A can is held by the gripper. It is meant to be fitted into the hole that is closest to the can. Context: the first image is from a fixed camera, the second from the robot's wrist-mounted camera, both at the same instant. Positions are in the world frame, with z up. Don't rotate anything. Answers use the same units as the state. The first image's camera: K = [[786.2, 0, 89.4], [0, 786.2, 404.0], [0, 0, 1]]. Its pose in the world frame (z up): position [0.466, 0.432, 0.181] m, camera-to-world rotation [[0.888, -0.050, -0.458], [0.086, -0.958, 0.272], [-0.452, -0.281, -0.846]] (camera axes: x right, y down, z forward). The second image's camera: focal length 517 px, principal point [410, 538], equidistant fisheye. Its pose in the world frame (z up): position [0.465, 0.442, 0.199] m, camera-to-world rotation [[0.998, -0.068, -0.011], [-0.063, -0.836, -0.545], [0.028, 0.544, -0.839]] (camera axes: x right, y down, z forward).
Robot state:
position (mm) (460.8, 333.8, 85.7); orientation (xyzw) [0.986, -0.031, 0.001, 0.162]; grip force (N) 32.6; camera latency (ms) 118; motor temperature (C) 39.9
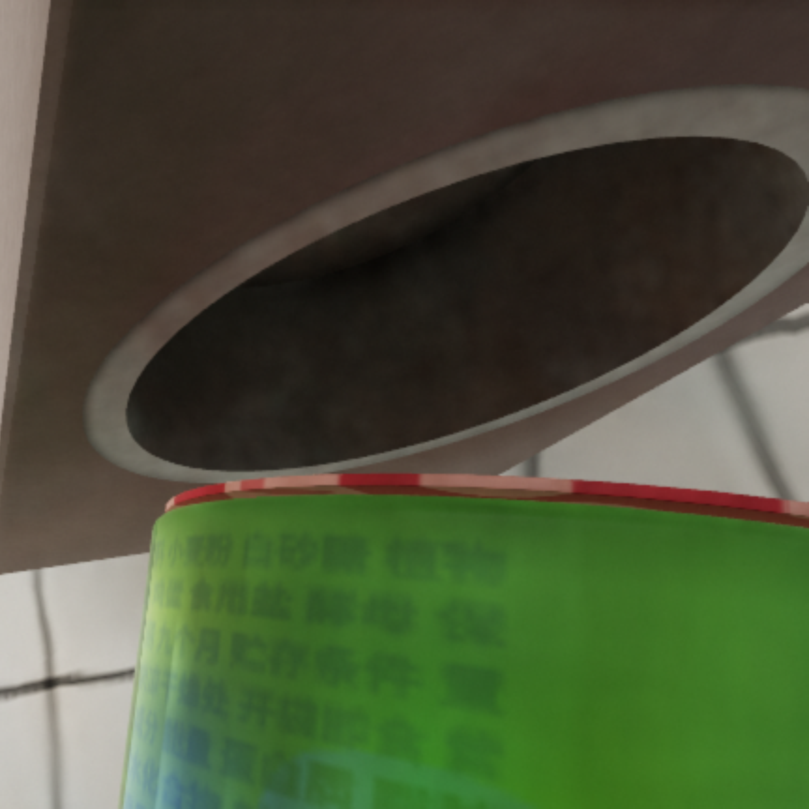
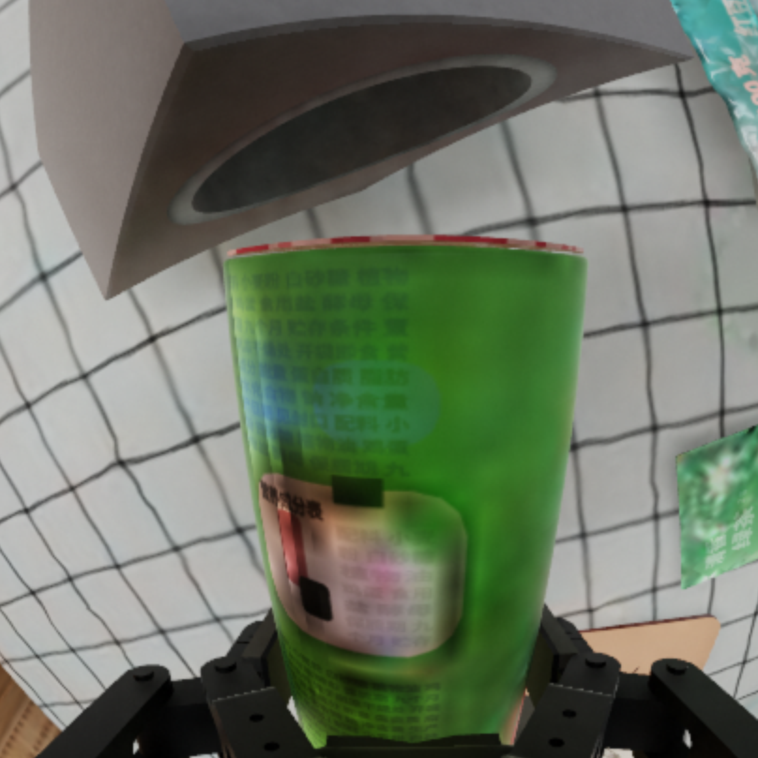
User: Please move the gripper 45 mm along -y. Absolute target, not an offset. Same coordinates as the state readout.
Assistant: (460.8, 288.8, 85.7)
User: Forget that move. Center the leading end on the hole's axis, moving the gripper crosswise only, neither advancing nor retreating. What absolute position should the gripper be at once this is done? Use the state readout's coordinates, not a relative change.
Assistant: (460.4, 333.7, 81.1)
